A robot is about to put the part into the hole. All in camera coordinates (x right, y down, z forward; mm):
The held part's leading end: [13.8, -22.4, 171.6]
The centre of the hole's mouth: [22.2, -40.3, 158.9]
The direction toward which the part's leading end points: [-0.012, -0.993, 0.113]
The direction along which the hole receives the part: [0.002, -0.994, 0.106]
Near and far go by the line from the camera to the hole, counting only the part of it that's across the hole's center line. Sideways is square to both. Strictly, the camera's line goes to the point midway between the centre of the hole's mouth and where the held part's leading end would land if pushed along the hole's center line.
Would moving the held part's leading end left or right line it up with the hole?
right
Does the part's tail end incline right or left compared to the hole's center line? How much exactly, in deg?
1° right
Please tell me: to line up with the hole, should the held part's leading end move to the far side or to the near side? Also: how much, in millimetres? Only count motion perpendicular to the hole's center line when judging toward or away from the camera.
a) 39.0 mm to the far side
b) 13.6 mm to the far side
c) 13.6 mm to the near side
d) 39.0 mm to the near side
c
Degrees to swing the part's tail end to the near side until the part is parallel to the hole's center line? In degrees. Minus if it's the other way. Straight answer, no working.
0
